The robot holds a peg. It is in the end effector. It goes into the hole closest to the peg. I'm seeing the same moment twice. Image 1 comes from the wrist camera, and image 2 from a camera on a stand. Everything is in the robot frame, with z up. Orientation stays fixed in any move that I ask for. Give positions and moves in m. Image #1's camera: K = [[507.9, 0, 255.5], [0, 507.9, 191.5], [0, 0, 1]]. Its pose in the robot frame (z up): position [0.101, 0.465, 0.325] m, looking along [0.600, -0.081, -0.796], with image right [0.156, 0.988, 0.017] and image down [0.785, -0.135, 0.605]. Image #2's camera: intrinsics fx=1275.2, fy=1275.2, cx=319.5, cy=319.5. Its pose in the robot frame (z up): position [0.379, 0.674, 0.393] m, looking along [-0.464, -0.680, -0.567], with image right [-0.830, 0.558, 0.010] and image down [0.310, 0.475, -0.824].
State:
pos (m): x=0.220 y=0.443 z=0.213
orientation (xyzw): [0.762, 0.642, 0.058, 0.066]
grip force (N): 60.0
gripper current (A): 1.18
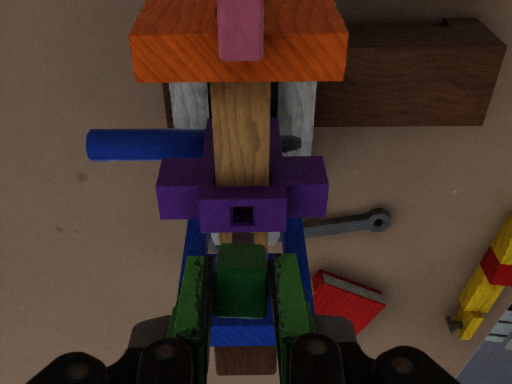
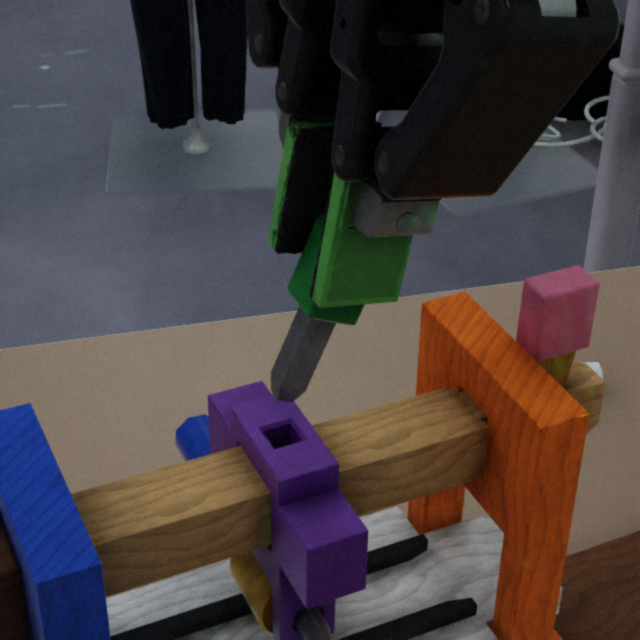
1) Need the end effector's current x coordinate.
0.220 m

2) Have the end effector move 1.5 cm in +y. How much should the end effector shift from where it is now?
x=0.000 y=0.015 z=0.000
